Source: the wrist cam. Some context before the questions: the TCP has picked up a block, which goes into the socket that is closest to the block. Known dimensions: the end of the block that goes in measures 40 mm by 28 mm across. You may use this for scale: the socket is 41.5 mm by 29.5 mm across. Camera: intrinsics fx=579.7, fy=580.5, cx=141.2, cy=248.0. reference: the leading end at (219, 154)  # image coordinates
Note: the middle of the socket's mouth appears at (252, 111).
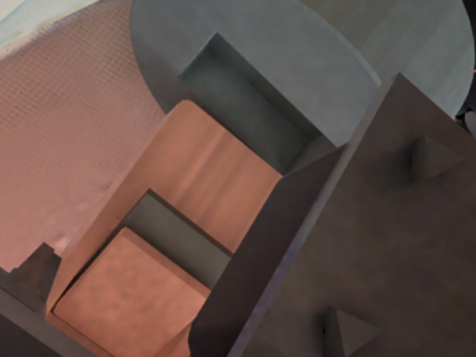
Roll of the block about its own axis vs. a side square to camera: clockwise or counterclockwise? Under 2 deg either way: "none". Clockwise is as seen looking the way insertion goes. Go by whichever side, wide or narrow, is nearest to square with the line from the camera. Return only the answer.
Clockwise
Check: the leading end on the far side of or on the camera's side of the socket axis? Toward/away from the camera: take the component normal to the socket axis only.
Far side
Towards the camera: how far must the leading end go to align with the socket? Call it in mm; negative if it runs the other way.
+23.2
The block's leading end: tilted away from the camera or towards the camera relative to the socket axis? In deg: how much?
Away, 1 deg
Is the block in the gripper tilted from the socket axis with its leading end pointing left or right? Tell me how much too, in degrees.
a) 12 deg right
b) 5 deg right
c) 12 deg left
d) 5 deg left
d
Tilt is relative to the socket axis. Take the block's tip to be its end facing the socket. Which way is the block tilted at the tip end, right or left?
Left
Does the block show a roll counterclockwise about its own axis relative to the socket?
No
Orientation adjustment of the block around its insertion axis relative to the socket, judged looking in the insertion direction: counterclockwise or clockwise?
counterclockwise
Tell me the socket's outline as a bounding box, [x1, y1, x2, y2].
[176, 30, 341, 177]
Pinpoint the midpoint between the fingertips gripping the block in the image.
(109, 317)
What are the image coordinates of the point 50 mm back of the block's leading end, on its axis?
(126, 292)
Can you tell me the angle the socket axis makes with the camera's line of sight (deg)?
60 deg
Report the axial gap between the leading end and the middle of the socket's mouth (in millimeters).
4.3 mm
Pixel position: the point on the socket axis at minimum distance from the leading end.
(243, 123)
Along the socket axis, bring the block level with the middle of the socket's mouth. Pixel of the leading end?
(228, 144)
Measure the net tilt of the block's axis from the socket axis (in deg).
5 deg
